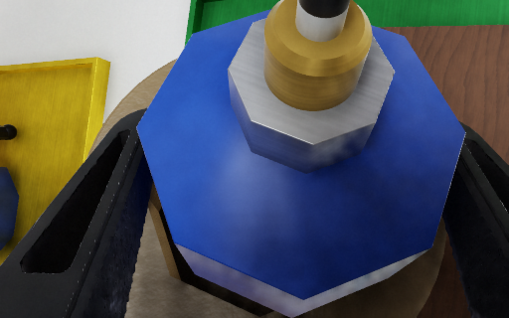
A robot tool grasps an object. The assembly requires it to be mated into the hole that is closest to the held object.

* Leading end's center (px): [290, 186]
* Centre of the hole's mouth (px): [261, 191]
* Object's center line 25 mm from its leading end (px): [297, 147]
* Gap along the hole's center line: 11 mm
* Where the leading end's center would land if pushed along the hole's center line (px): [287, 197]
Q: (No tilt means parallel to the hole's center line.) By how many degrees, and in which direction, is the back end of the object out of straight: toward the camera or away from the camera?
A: 2°, away from the camera
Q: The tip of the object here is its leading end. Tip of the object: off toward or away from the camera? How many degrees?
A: Toward, 2°
